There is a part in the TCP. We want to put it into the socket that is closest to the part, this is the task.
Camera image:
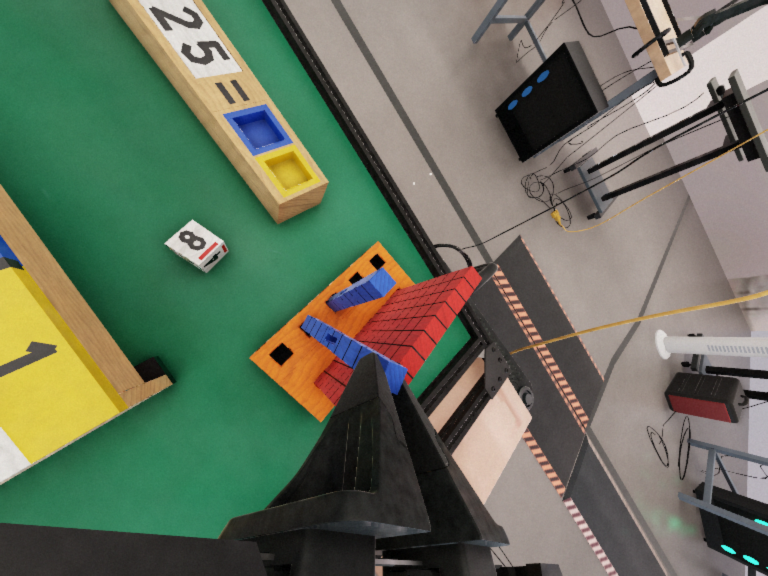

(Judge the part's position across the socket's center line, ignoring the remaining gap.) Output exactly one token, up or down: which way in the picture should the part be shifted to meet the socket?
down
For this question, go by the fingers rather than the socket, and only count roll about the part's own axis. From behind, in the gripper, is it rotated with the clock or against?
against
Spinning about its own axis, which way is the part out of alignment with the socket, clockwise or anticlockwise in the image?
It's out anticlockwise.
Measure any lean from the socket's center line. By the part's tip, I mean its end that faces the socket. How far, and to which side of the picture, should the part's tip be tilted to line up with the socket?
9° to the right
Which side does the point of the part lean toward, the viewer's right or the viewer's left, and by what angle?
The viewer's left, 9°
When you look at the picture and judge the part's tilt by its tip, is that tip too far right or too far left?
The tip is too far left.
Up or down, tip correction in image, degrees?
Down 13°
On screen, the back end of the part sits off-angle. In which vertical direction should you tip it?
Up
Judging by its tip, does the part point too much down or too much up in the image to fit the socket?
up
